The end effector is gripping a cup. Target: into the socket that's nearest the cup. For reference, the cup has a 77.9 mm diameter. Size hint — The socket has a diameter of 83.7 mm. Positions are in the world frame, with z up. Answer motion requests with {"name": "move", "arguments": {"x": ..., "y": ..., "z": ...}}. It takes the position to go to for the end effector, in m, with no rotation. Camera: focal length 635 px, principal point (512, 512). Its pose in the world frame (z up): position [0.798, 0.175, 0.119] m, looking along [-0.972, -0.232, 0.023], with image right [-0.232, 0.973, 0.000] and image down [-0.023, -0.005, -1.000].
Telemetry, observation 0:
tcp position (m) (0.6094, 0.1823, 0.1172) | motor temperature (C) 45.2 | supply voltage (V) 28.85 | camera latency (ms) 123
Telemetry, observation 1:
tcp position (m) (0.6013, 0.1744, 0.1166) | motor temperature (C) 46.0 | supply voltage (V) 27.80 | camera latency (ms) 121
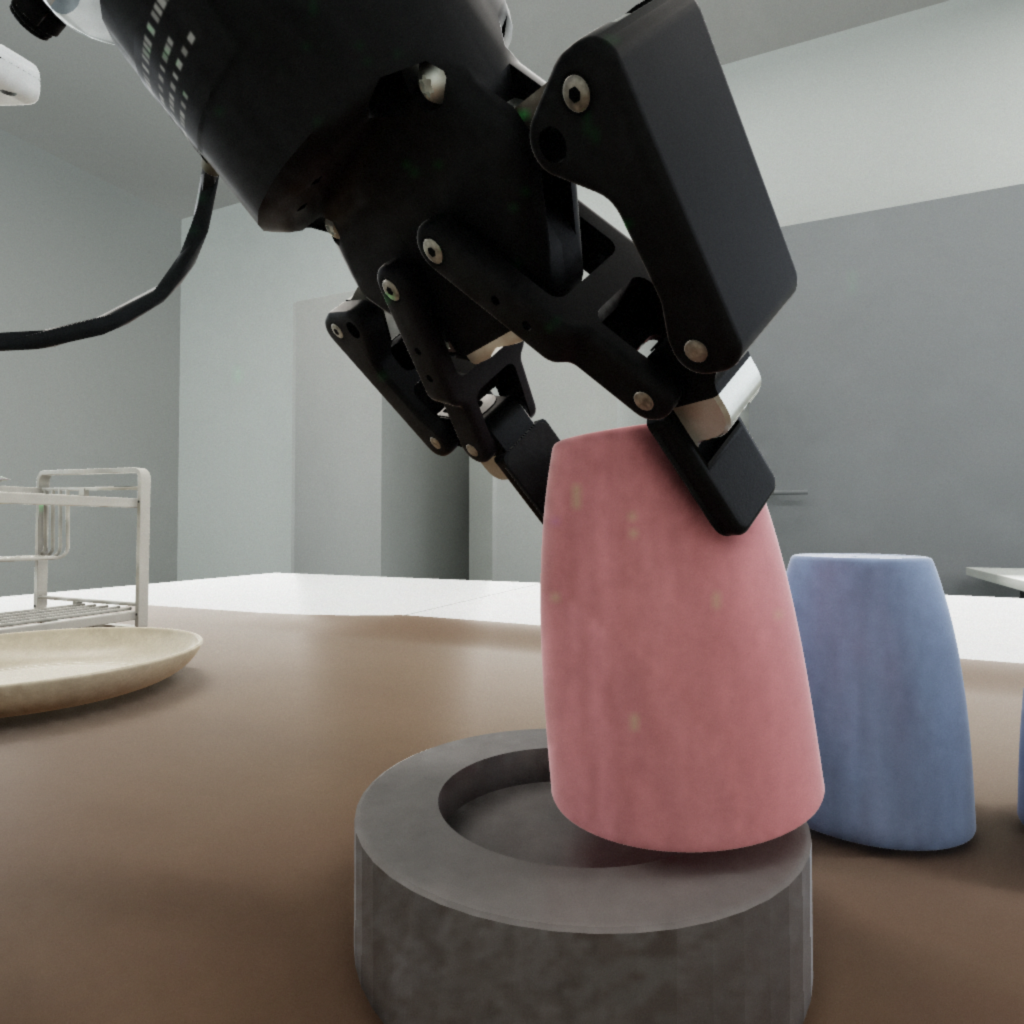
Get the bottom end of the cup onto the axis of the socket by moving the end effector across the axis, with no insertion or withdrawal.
{"name": "move", "arguments": {"x": 0.6034, "y": 0.1428, "z": 0.1166}}
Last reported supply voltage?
27.80 V
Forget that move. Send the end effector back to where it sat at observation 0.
{"name": "move", "arguments": {"x": 0.6094, "y": 0.1823, "z": 0.1172}}
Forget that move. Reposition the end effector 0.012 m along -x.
{"name": "move", "arguments": {"x": 0.5893, "y": 0.1744, "z": 0.1166}}
